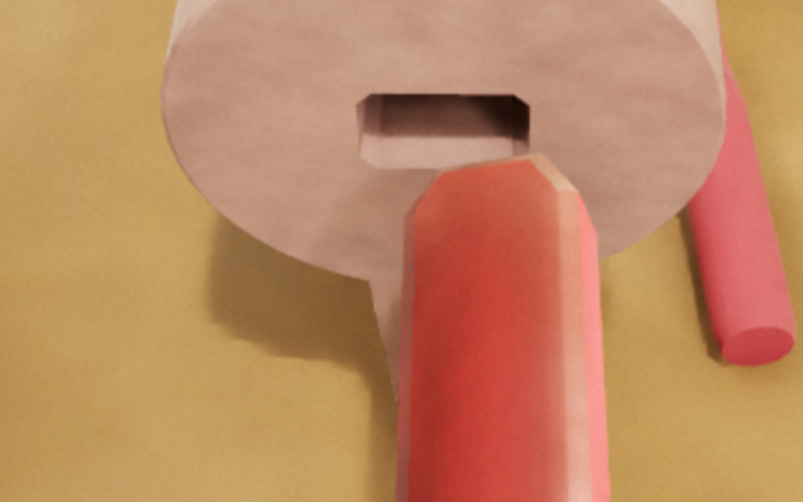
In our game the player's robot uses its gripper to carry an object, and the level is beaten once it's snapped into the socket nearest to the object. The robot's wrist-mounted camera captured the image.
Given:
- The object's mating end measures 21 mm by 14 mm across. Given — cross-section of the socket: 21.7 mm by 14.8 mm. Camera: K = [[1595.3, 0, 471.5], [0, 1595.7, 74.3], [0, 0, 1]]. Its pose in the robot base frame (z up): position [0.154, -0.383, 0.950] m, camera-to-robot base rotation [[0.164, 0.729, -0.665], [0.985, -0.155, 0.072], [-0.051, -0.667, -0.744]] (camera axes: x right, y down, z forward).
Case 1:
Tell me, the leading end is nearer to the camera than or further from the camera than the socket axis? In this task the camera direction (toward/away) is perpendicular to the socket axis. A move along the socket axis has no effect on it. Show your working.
Leading end at [501, 181], socket at [443, 132]
Gap along the axis ≈ 12.0 mm
Pushed straight in, it lands at [501, 105]
Its miss has a component of 27.7 px nearer to the camera
Scale that way ≈ 5.14 px/mm
Offset = 27.7 / 5.14 = 5.4 mm
Answer: Nearer
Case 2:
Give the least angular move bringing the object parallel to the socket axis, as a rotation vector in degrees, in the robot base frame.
[-1, -6, 0]
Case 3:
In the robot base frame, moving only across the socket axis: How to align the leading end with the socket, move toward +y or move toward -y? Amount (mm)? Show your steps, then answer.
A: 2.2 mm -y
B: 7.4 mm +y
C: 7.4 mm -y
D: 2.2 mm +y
Move to the right ≈ -7.2 mm, along [0.18, 0.98, -0.06]
Move further from the camera ≈ 5.4 mm, along [-0.01, -0.06, -1.00]
y: -7.2 × 0.98 + 5.4 × -0.06 = -7.4 mm
Answer: C
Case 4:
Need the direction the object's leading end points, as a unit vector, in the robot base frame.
[-0.98, 0.18, 0.10]
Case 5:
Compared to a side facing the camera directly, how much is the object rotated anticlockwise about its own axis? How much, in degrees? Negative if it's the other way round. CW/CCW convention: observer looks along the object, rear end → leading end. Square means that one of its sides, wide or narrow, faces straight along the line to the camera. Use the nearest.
15
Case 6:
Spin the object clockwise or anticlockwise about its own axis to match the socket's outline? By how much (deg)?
15° clockwise
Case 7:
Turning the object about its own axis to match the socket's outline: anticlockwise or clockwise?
Clockwise
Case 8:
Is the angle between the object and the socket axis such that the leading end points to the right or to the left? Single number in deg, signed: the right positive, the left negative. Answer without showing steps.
0
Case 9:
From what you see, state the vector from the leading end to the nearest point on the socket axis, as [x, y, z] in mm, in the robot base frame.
[-1.4, -7.4, -4.9]
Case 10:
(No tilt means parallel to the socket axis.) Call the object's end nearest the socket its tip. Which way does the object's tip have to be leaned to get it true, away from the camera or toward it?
Away
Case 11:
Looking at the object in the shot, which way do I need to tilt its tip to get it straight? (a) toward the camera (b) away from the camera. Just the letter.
b
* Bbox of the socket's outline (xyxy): [354, 93, 530, 169]
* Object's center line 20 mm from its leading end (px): [501, 333]
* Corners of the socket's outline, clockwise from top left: [354, 93], [530, 94], [528, 169], [361, 167]
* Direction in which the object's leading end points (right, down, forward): [0.01, -0.81, 0.59]
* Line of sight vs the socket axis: 50°
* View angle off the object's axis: 58°
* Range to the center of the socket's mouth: 20.3 cm
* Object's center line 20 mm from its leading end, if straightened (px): [500, 324]
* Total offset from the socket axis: 9.0 mm
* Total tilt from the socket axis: 6°
